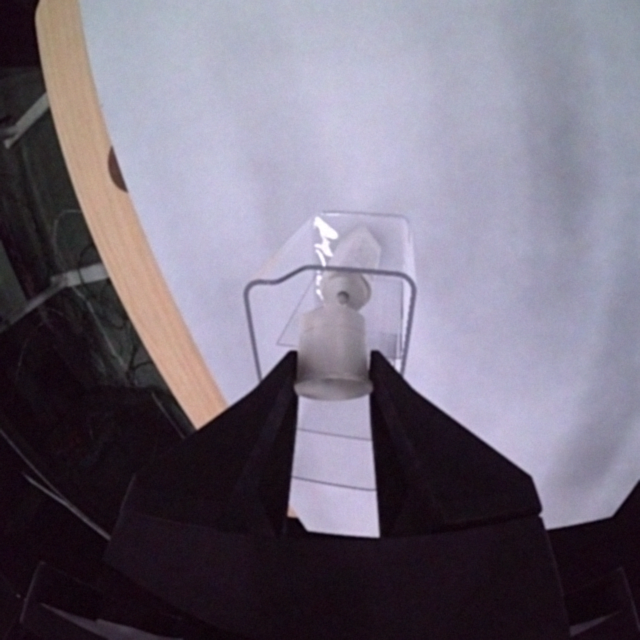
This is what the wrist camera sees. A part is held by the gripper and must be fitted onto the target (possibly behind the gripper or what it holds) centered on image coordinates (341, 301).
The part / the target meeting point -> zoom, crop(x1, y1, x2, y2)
crop(250, 230, 440, 420)
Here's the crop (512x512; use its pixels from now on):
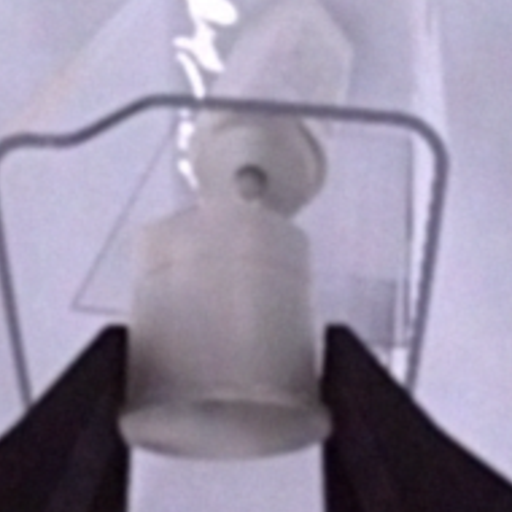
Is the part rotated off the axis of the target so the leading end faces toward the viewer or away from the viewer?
Toward
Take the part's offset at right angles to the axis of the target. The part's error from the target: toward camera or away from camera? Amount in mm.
Toward camera, 3.2 mm.
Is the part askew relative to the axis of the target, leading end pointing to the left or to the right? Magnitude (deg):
Left, 18 degrees
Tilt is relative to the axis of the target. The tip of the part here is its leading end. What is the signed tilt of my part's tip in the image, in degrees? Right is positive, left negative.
-18°
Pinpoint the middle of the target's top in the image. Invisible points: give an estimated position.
(246, 191)
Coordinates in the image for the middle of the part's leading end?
(222, 247)
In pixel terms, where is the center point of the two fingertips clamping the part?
(226, 358)
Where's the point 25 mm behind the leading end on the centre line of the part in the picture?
(223, 424)
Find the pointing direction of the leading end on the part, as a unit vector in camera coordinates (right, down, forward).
[0.02, -0.87, 0.49]
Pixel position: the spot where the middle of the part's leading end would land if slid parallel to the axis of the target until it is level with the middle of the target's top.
(249, 173)
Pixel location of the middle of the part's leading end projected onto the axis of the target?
(219, 266)
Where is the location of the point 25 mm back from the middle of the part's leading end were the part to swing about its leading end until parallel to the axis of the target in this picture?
(179, 365)
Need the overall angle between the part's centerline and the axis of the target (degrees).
30 degrees
